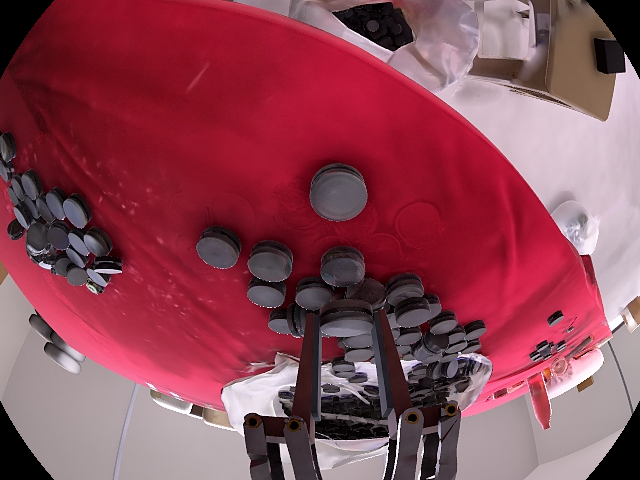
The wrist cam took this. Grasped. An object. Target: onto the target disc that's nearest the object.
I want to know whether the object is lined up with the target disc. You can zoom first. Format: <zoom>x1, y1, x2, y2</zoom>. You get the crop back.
<zoom>290, 230, 410, 350</zoom>
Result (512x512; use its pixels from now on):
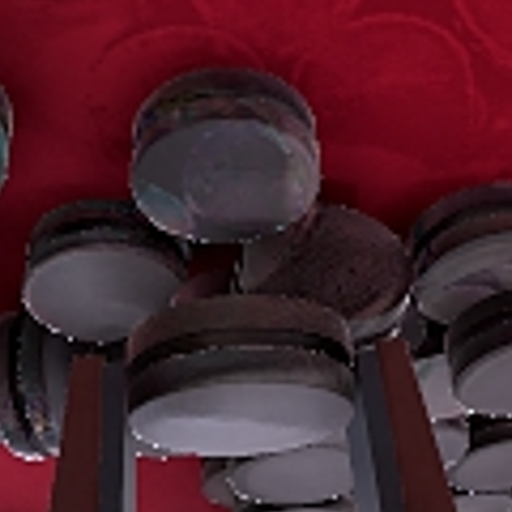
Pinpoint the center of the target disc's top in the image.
(226, 185)
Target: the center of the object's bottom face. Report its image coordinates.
(238, 341)
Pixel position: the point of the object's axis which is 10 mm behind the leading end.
(241, 404)
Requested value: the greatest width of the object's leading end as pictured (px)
222
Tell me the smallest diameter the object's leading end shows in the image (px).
88
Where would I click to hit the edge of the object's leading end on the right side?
(349, 334)
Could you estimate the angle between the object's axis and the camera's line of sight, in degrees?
67
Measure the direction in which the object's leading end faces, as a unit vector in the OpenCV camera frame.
[0.00, -0.77, 0.64]
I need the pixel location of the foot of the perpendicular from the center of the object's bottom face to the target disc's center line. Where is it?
(234, 359)
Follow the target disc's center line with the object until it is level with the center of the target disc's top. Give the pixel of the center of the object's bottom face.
(229, 166)
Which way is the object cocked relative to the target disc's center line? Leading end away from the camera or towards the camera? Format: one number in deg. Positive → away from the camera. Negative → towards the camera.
-9
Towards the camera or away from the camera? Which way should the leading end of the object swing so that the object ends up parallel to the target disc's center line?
away
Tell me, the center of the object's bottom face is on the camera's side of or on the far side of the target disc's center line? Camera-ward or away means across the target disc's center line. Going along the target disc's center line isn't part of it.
camera's side
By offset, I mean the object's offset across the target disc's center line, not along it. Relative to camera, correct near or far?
Far
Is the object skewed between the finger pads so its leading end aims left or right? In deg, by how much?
1° right
